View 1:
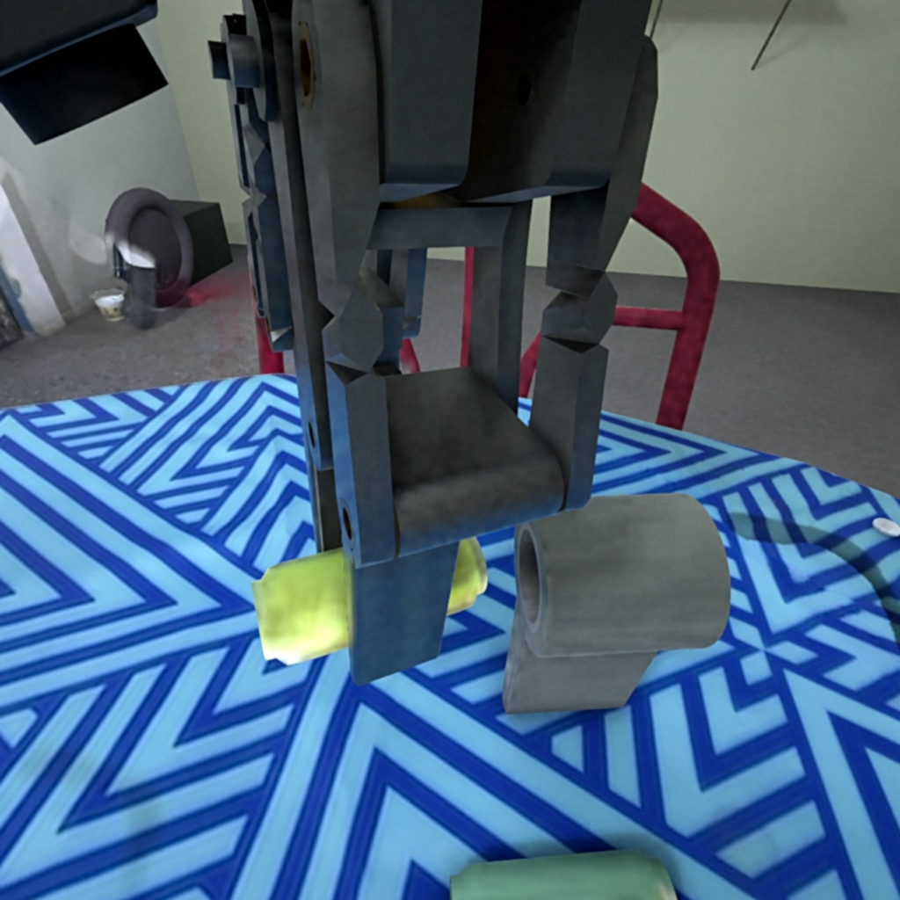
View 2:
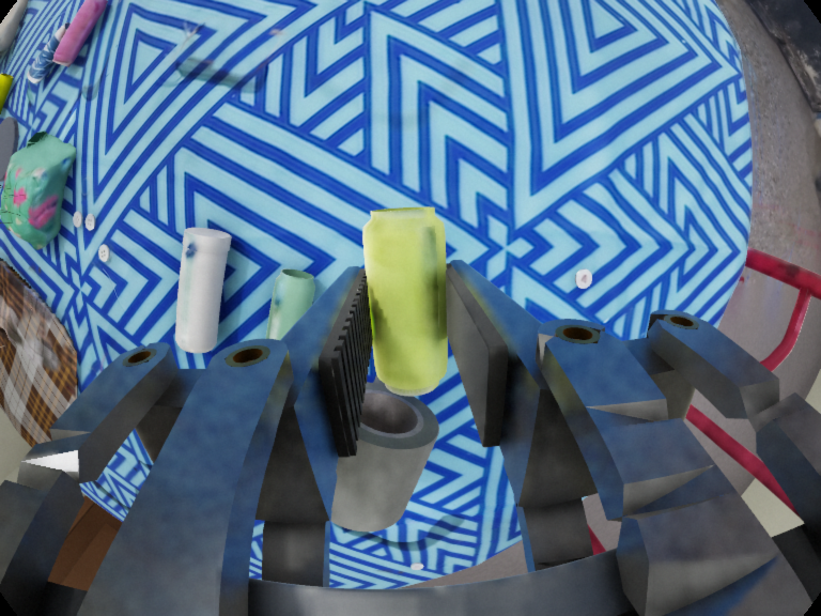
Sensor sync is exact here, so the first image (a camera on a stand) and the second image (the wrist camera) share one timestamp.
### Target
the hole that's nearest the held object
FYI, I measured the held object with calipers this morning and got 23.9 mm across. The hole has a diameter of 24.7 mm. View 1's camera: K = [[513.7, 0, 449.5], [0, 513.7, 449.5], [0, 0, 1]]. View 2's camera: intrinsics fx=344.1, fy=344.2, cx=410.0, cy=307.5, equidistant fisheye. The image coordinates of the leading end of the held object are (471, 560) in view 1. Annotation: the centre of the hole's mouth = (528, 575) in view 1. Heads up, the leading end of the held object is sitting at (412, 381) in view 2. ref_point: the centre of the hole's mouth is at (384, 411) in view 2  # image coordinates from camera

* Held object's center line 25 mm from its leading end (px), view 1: (384, 584)
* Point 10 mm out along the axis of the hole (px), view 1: (491, 577)
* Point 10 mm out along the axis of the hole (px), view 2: (391, 388)
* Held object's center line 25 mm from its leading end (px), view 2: (408, 311)
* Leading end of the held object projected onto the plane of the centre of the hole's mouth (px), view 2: (400, 416)
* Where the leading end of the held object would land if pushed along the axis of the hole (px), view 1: (524, 558)
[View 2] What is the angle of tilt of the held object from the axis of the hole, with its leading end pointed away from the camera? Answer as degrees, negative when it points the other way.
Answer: 7
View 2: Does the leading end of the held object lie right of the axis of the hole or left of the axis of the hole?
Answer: Right
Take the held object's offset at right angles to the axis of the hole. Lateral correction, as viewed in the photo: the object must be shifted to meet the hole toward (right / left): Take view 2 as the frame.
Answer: Left
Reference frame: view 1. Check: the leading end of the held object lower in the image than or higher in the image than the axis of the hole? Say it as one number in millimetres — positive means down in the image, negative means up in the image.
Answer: -5
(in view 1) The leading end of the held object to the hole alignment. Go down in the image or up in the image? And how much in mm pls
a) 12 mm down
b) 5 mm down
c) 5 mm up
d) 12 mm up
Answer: b
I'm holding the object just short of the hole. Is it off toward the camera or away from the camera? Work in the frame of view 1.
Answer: It's off away from the camera.
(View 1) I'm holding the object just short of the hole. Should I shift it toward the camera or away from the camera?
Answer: I should shift it toward the camera.
